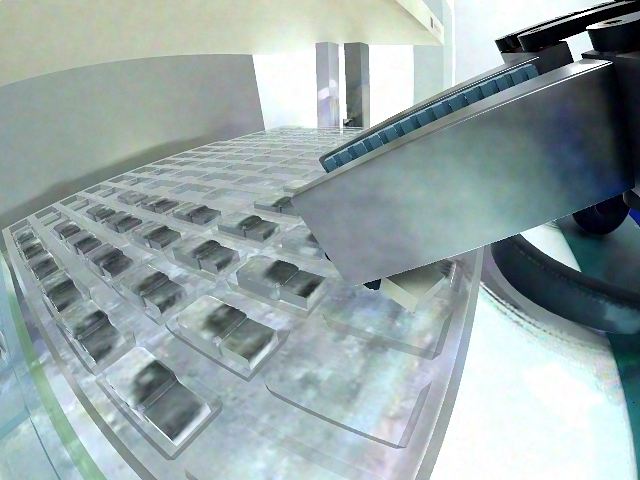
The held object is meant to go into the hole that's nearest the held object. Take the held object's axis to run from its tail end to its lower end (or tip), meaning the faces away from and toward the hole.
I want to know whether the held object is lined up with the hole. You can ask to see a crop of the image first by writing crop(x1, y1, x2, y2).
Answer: crop(260, 200, 510, 450)
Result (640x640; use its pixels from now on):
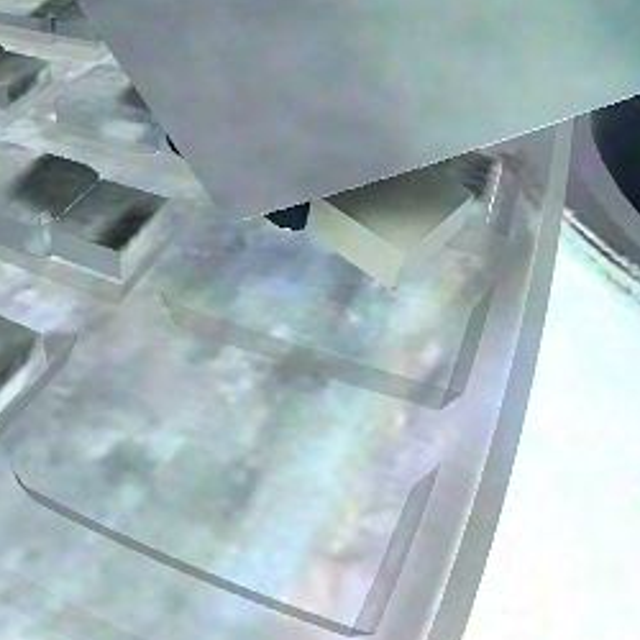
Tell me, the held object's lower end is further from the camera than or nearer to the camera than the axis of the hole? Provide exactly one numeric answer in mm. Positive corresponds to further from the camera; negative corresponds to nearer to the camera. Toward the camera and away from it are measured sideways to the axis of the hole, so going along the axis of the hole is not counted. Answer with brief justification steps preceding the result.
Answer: Lower end at (306, 190), hole at (332, 287)
Gap along the axis ≈ 14.1 mm
Pushed straight in, it lands at (297, 295)
Its miss has a component of 11.5 px nearer to the camera
Scale that way ≈ 6.02 px/mm
Offset = 11.5 / 6.02 = 1.9 mm
=> -1.9
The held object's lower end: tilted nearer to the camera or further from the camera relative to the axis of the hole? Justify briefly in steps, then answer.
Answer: Lower end at (306, 190)
10 mm back along its center line: (324, 106)
If it were straight, that would be at (312, 100)
The difference has a component of 3.8 px nearer to the camera
At about 5.15 px/mm, that's 3.8 / 5.15 = 0.7 mm
Its tail end leans asin(0.7 / 10) = 4° that way, so its lower end points further from the camera
=> Further
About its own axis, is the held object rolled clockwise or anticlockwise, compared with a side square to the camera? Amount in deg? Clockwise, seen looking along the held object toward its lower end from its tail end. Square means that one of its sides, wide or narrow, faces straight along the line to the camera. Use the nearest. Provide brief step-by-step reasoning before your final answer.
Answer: Across its lower end, its midline runs from (204, 122) to (424, 269)
Square to the camera, that would run from (165, 158) to (447, 220)
So it's rolled about 32° clockwise
=> 32 deg clockwise
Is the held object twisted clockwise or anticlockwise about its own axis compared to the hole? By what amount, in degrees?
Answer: 19 deg clockwise
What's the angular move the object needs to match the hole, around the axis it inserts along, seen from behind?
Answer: 19 degrees counterclockwise
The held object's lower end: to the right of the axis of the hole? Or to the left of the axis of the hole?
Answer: Left
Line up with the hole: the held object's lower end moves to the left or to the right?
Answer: Right
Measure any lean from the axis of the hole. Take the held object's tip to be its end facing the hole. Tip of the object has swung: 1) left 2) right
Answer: 1
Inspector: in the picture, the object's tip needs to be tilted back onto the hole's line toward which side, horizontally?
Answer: Right
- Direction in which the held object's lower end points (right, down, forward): [-0.05, 0.83, 0.56]
